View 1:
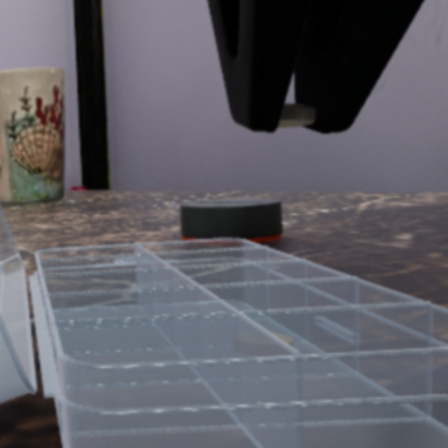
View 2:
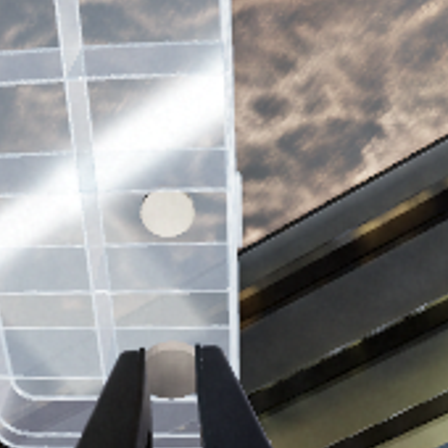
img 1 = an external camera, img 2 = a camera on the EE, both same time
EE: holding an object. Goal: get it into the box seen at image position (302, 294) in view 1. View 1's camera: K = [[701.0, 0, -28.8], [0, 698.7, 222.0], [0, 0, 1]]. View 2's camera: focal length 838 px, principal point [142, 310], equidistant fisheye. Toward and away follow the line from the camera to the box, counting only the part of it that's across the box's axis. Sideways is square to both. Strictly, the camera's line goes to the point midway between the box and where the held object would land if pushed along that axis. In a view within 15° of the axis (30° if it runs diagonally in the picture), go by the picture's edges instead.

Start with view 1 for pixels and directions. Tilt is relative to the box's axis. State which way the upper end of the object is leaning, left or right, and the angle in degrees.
Right, 5 degrees

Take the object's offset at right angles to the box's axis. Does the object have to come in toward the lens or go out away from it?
in

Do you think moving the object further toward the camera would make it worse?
No

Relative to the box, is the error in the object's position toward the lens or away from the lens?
Away from the lens

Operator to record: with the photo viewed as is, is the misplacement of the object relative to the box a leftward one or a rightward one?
Leftward

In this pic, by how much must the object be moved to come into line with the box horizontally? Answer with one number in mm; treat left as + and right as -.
-3 mm
